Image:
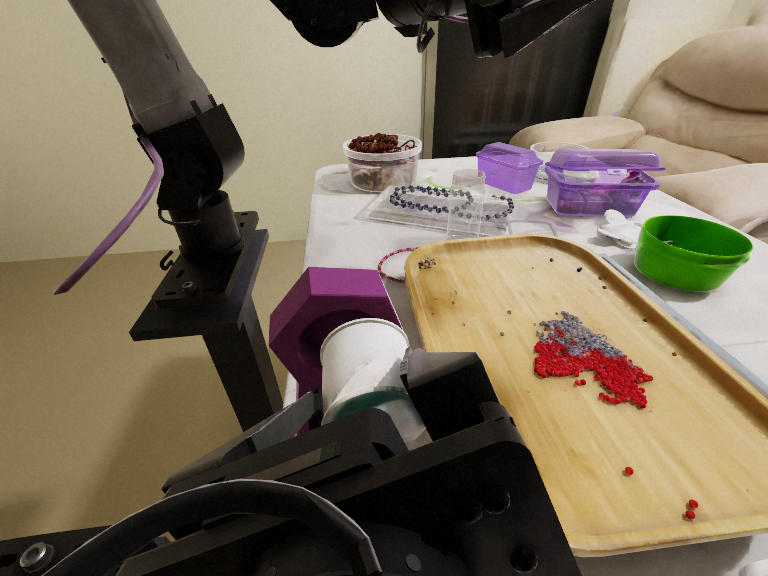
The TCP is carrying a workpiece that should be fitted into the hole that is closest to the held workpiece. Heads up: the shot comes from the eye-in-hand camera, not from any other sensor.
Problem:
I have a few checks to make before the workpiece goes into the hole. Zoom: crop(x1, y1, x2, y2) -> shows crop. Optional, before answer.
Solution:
crop(260, 250, 470, 460)
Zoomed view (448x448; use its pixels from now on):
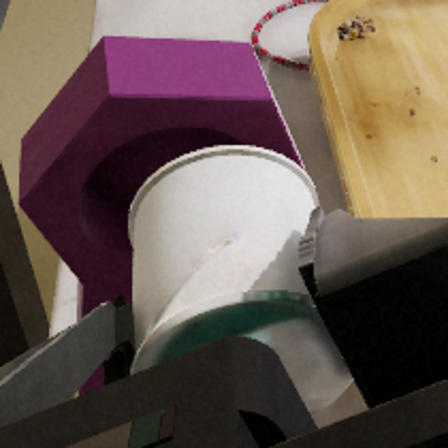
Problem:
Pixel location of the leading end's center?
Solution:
(224, 217)
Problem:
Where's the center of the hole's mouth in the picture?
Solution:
(176, 203)
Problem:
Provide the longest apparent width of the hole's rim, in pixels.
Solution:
193 px
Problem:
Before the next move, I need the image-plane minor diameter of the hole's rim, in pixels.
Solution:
140 px
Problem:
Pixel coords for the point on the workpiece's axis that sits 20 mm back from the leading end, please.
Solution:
(233, 278)
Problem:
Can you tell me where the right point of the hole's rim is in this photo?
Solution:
(269, 181)
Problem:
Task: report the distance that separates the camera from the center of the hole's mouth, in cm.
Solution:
21.8 cm
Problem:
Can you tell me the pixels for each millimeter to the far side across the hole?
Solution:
2.7
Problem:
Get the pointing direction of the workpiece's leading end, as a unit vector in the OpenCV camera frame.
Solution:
[-0.15, -0.58, 0.80]
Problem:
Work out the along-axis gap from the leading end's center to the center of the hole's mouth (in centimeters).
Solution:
1.40 cm
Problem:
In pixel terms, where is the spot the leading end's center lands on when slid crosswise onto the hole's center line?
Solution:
(183, 240)
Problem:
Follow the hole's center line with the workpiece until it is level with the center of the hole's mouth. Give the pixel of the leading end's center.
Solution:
(215, 181)
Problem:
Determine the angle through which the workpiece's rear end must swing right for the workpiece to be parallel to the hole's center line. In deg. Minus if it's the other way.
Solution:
4.3
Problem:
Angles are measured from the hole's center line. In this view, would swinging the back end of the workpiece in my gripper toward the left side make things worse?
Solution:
Yes
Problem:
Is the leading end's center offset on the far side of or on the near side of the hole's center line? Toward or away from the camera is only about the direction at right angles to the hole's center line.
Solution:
near side
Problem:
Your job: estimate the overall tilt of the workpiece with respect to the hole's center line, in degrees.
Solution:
4.3°
